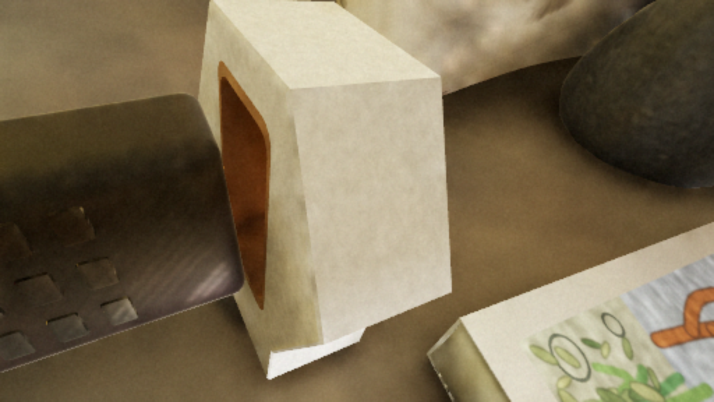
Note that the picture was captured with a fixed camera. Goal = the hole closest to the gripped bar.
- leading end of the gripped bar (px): (224, 196)
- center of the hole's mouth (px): (241, 194)
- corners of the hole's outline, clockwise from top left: (219, 68), (267, 139), (261, 305), (226, 228)
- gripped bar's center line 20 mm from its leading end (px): (134, 219)
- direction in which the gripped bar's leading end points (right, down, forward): [0.90, -0.26, 0.36]
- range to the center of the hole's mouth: 10.5 cm
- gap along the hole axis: 4.1 mm
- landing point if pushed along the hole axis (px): (241, 193)
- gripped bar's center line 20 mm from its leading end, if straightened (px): (132, 214)
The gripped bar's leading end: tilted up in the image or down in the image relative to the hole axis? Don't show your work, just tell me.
up
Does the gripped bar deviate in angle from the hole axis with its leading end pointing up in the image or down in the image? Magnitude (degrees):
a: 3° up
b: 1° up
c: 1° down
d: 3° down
a
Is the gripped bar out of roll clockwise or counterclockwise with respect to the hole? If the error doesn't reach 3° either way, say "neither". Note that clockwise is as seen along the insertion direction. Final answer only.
neither
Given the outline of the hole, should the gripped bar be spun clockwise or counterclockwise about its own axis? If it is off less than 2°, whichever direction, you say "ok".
ok
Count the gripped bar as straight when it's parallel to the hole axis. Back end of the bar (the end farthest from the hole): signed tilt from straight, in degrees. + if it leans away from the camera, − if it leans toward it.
7°
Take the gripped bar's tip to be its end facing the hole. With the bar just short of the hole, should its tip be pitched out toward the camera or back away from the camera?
Back away from the camera
